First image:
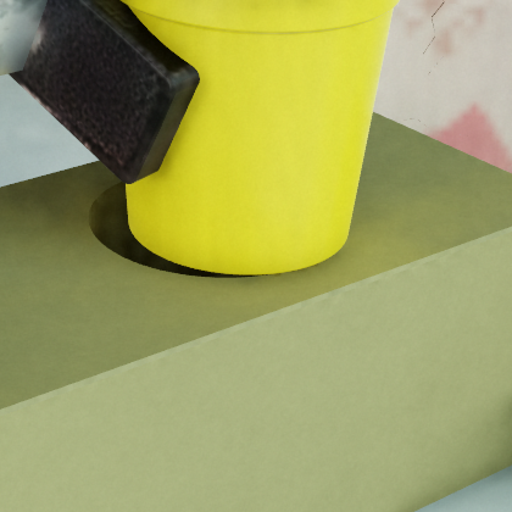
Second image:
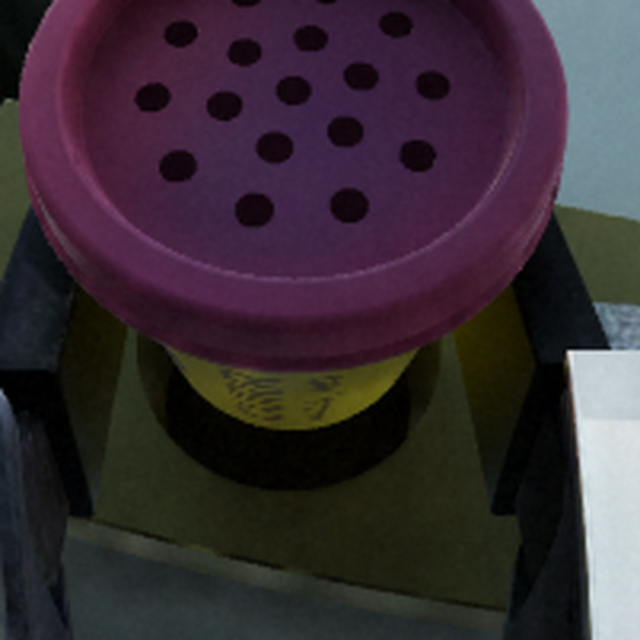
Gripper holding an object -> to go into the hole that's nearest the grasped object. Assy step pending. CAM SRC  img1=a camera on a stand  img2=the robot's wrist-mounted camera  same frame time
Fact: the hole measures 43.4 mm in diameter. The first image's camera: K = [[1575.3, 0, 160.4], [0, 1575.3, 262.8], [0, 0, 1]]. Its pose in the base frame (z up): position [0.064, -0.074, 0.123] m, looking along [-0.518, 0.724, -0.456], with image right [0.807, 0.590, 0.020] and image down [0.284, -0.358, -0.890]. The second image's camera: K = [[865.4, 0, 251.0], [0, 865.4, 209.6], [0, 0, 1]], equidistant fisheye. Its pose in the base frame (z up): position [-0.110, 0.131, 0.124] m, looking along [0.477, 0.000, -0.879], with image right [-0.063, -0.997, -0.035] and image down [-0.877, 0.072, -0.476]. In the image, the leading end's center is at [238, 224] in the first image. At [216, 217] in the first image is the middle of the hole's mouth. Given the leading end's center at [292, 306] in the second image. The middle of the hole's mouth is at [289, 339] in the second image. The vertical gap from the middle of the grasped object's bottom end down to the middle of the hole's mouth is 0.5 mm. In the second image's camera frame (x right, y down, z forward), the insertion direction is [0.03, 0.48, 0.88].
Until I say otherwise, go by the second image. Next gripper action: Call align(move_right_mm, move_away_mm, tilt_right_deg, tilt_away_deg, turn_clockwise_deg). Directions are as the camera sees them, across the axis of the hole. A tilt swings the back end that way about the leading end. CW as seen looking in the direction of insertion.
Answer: align(-0.3, -4.9, 0, -1, 0)

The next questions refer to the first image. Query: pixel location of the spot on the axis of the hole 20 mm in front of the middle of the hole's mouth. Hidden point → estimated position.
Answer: [221, 107]

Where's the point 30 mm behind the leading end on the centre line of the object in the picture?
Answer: [248, 54]

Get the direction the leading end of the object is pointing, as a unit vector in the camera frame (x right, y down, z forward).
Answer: [-0.03, 0.89, 0.46]

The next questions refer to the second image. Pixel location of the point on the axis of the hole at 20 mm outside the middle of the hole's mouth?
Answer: [289, 283]

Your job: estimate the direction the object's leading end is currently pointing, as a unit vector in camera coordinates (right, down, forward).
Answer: [0.04, 0.49, 0.87]

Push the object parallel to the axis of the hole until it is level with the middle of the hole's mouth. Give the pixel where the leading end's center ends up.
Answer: [291, 307]

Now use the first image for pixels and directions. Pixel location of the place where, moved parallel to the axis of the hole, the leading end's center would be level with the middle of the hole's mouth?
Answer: [237, 227]
